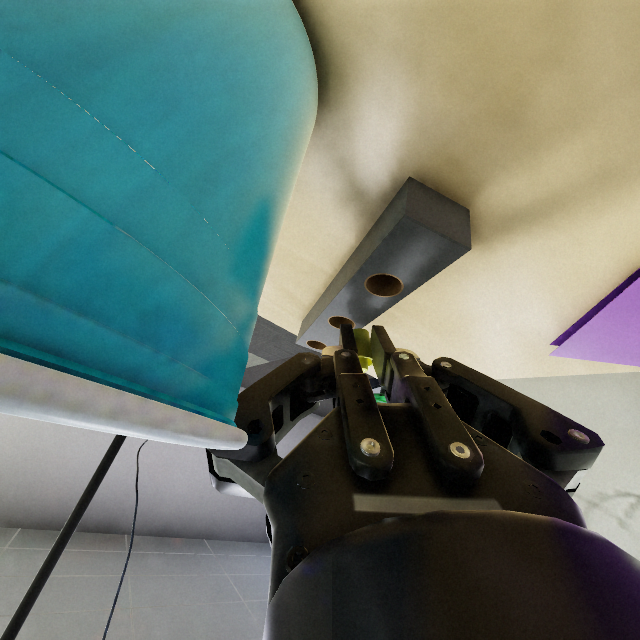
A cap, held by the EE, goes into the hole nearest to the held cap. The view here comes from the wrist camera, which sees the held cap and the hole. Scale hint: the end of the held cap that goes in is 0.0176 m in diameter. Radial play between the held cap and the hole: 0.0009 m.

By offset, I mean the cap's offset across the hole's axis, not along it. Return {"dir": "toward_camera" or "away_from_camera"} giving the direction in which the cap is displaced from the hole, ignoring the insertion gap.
{"dir": "toward_camera"}

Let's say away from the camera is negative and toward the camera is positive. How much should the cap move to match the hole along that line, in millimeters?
-6.3 mm

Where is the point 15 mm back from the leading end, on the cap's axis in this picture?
(359, 352)

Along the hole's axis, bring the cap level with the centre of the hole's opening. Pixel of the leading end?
(360, 323)

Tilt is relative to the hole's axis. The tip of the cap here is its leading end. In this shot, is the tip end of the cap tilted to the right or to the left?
It's tilted to the left.

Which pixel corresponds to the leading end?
(358, 333)

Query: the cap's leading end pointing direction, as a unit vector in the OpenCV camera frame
[0.03, -0.82, 0.57]

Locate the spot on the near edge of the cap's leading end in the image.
(359, 328)

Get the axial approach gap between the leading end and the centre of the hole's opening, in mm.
8.9

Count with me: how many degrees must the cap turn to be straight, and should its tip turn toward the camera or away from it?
7 degrees, toward the camera.

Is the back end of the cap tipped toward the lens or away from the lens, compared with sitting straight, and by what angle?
Toward the lens, 7°

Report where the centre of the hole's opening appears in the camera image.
(341, 323)
